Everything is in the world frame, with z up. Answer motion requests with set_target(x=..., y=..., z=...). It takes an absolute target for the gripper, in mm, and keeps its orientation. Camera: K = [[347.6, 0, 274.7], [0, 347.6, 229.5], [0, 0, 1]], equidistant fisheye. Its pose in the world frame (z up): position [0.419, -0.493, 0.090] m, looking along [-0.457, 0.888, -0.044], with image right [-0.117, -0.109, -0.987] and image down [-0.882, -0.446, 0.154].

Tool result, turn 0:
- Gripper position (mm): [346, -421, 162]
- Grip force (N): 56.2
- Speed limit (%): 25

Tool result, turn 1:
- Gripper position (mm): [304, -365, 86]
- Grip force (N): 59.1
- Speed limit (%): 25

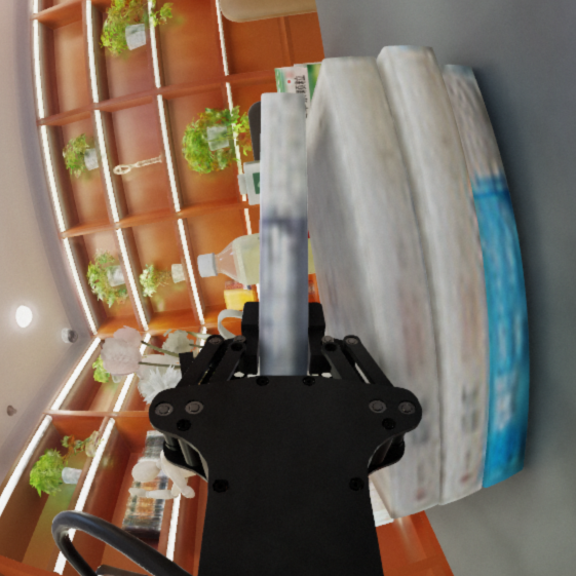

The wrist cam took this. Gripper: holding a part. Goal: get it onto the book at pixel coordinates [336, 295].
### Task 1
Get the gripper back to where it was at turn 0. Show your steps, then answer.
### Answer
Now at [304, -365, 86]
Move by [42, -56, 76]
x: 304 + 42 = 346
y: -365 - 56 = -421
z: 86 + 76 = 162
So: set_target(x=346, y=-421, z=162)
